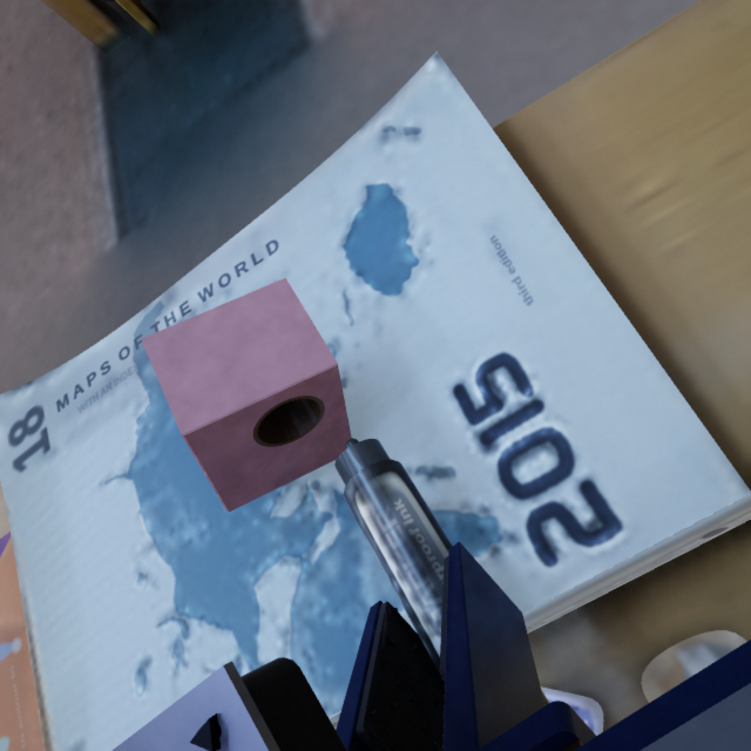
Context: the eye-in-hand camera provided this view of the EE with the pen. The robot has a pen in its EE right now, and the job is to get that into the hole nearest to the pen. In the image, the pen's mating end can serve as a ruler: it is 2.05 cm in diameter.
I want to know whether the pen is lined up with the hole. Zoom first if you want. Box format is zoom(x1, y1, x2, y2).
zoom(150, 300, 530, 680)
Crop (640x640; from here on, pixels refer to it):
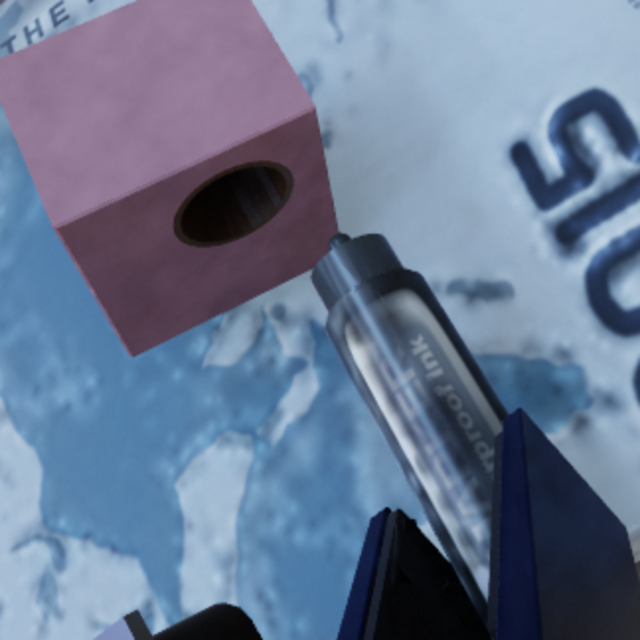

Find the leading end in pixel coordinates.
[334, 235]

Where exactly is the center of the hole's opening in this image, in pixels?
[234, 205]

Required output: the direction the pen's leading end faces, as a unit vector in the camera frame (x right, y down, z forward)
[-0.47, -0.74, 0.48]

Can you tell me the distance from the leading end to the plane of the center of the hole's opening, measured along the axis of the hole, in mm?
14 mm

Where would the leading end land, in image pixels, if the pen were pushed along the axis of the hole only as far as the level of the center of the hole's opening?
[303, 180]

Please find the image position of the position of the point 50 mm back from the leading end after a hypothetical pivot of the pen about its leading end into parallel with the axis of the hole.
[468, 467]

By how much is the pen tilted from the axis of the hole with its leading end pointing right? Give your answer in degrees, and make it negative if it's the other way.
0

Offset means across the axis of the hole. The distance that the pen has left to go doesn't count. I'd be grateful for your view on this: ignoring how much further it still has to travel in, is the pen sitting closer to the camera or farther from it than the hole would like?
farther

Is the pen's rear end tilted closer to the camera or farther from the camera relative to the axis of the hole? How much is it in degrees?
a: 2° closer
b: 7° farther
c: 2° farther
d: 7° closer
c

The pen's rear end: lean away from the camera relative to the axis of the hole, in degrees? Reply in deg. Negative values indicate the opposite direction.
2

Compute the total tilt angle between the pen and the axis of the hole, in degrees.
3°
